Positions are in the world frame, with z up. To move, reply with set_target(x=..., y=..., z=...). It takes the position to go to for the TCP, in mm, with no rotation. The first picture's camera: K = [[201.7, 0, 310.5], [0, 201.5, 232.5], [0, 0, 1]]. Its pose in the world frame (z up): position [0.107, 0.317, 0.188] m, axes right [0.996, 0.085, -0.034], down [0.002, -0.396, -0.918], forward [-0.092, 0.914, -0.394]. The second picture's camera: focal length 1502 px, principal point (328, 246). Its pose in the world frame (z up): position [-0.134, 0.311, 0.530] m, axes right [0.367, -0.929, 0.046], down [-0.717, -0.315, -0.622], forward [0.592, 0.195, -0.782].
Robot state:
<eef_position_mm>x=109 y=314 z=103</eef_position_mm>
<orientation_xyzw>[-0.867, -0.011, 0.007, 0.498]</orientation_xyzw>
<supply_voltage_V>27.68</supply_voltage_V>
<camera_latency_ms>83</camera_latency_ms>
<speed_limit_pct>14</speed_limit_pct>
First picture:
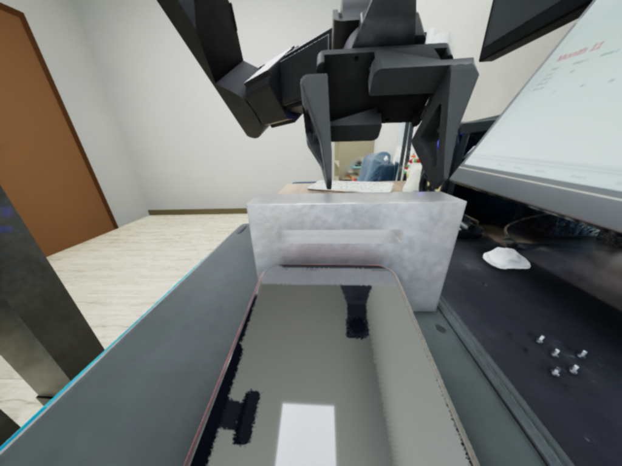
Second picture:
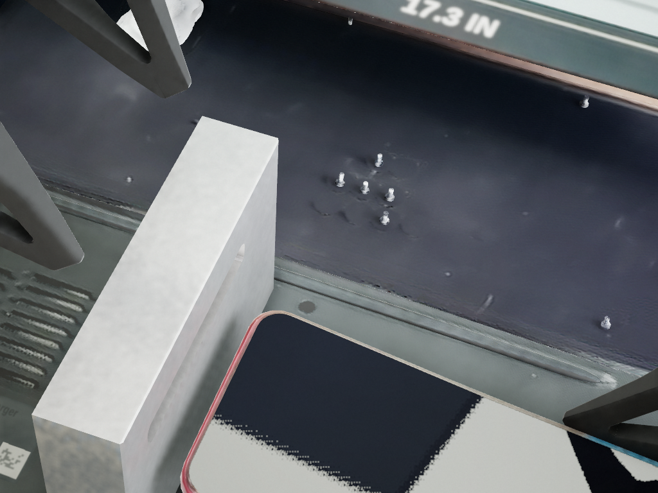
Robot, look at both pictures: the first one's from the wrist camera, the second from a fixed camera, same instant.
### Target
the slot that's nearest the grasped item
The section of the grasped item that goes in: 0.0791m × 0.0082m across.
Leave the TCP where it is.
set_target(x=109, y=314, z=103)

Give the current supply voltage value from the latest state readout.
27.68 V
